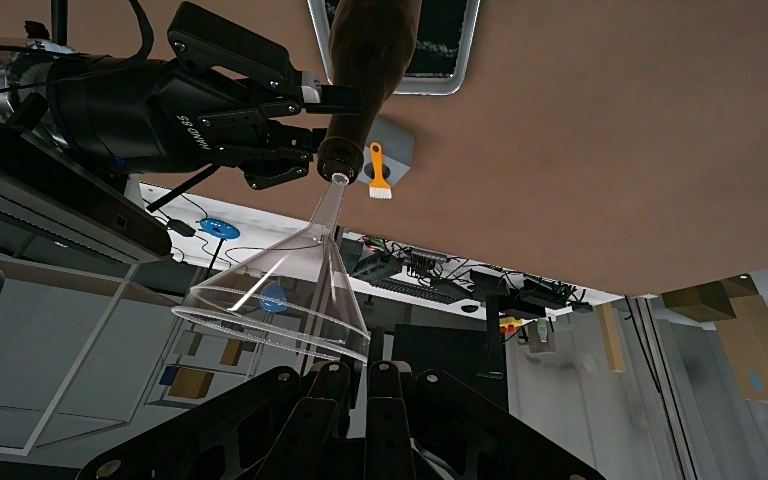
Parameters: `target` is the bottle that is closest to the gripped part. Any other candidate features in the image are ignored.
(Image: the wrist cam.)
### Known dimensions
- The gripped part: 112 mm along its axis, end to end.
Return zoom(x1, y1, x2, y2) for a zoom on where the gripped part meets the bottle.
zoom(300, 140, 400, 240)
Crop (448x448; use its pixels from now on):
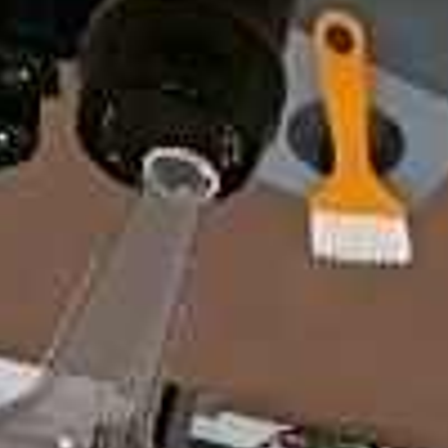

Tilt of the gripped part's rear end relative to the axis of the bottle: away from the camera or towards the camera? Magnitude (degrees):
0°

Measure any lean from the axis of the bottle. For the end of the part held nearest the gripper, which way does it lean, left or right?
left

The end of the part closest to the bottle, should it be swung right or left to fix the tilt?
It should be swung left.

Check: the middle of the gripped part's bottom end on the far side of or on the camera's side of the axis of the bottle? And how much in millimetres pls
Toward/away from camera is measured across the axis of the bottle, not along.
2.5 mm to the far side

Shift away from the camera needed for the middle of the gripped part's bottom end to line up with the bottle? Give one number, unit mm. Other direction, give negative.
-2.5
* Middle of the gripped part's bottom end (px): [182, 172]
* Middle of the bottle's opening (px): [165, 147]
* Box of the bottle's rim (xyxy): [100, 101, 229, 188]
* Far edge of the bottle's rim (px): [155, 184]
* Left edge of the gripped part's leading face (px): [144, 157]
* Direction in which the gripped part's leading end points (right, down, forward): [0.22, -0.86, 0.46]
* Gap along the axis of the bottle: 1.7 mm
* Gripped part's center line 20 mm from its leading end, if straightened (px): [154, 277]
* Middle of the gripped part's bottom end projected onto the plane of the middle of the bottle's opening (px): [184, 163]
